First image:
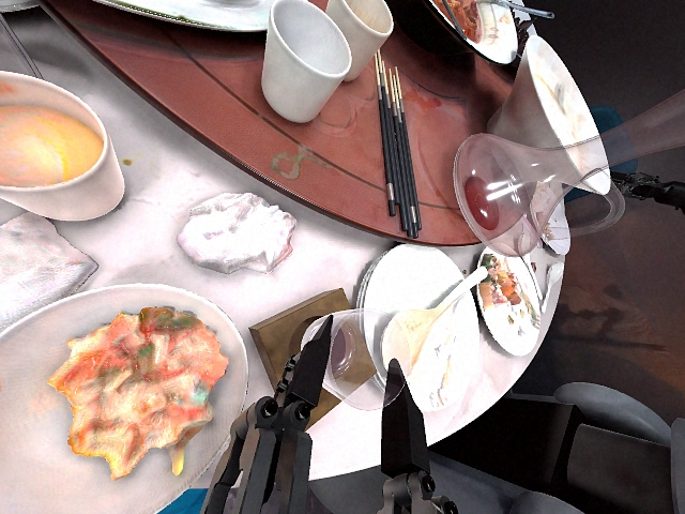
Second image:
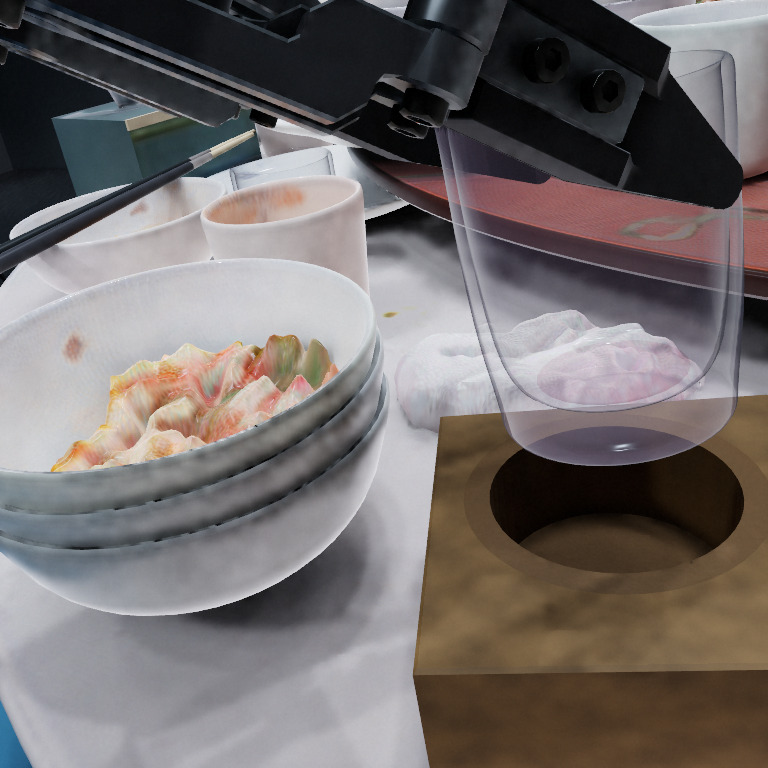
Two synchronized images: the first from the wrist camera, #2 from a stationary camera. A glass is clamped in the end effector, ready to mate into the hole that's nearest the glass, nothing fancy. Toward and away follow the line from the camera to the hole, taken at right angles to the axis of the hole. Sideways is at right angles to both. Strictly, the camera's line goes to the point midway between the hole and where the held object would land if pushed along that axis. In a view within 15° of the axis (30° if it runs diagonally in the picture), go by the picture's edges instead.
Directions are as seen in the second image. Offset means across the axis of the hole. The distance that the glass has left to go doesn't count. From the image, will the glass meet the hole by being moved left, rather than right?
Yes

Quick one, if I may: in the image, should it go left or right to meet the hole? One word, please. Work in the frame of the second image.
left

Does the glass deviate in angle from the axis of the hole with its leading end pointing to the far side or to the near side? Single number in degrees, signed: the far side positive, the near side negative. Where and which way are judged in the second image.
-3

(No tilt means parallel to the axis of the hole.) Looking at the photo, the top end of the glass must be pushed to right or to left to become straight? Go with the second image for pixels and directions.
right

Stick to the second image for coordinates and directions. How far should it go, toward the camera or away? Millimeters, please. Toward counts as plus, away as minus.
+2.3 mm
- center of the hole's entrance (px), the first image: (318, 347)
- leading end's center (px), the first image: (329, 346)
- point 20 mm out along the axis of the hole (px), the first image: (328, 350)
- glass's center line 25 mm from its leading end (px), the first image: (341, 349)
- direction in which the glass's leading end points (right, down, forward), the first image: [-0.40, 0.25, 0.88]
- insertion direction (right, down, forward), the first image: [-0.49, 0.22, 0.84]
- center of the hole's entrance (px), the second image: (611, 490)
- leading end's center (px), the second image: (616, 409)
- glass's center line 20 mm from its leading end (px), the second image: (605, 325)
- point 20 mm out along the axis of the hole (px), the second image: (609, 415)
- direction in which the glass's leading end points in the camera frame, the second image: [0.22, 0.89, 0.39]
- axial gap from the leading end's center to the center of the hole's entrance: 20.0 mm
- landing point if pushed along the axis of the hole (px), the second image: (617, 484)
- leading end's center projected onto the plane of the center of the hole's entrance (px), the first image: (319, 344)
